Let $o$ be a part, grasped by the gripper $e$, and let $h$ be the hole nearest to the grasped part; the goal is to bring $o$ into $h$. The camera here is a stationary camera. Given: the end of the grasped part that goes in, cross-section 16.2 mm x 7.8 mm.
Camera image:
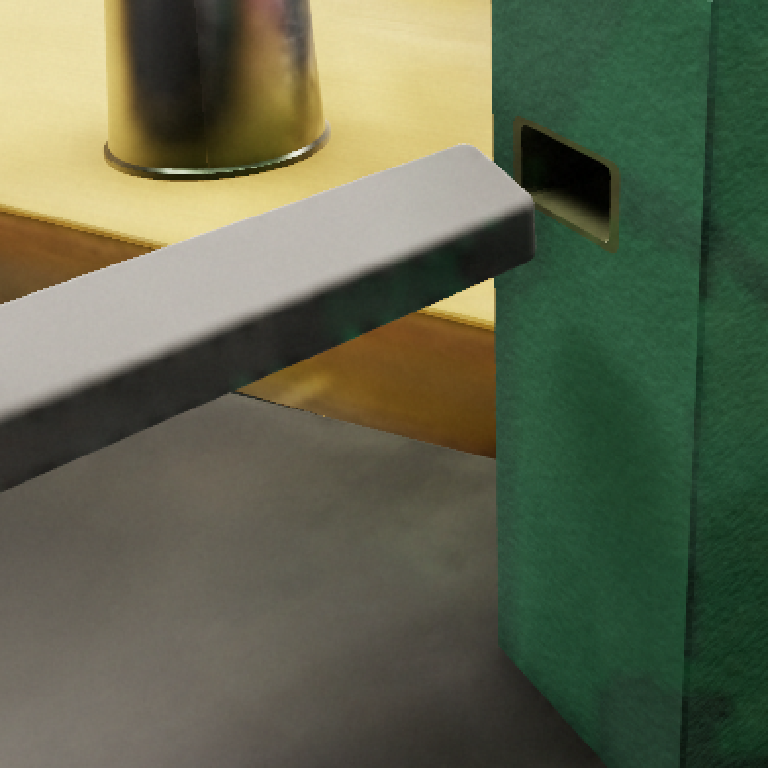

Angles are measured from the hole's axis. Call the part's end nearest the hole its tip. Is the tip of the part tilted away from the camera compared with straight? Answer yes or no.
no
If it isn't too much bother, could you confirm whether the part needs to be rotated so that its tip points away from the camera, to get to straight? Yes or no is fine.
Yes
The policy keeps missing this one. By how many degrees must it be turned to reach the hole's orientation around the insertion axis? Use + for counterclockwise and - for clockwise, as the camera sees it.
5.7°
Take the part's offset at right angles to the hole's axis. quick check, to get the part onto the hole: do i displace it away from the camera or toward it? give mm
toward the camera, 1.6 mm
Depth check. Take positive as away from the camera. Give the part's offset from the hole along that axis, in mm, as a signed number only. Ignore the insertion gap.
+1.6
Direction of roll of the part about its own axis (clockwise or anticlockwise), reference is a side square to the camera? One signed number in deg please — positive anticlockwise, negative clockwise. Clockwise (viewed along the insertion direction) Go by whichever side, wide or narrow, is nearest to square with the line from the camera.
-35.3
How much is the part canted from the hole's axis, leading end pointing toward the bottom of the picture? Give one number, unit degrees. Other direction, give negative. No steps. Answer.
-5.1
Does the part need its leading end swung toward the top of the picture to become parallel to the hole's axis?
no
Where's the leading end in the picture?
(507,194)
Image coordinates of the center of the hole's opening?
(563,181)
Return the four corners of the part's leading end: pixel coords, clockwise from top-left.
(469,137), (545,192), (547,254), (473,195)
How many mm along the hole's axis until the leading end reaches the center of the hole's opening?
6.6 mm
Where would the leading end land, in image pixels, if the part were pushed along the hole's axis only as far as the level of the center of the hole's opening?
(555,180)
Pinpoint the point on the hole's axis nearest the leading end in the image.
(515,195)
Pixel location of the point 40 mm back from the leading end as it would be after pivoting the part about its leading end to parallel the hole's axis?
(121,302)
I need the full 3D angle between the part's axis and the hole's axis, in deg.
6.3 degrees
